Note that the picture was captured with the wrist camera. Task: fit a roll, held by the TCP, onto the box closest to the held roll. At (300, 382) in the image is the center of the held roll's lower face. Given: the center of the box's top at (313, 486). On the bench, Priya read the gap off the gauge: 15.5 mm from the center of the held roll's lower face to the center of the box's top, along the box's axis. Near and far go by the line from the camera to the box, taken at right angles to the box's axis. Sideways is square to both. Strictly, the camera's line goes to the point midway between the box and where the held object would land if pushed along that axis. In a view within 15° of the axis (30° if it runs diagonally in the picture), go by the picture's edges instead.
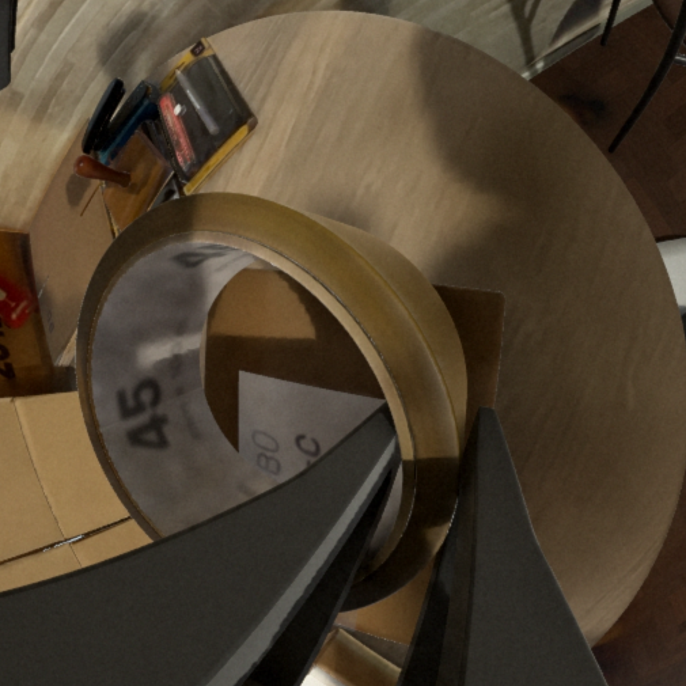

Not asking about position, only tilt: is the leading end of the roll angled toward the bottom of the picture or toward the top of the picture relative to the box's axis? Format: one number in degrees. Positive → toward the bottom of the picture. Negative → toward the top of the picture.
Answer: -7.7

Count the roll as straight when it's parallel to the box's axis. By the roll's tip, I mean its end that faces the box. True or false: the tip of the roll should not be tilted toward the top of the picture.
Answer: True

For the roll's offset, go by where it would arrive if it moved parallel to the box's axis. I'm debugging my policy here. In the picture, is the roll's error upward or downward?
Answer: Upward

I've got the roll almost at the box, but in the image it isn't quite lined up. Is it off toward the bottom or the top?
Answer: top

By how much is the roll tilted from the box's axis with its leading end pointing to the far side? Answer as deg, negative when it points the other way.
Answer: 0.7

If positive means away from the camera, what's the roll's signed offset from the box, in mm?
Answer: -29.5 mm
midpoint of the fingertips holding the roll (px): (443, 418)
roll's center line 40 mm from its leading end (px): (216, 436)
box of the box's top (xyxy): [210, 268, 503, 653]
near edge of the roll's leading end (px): (431, 284)
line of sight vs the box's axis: 39.4°
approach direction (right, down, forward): [0.36, 0.04, 0.93]
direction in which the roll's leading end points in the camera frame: [0.27, -0.06, 0.96]
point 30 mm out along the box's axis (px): (264, 524)
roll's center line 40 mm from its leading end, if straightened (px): (201, 414)
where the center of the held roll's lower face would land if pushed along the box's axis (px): (325, 374)
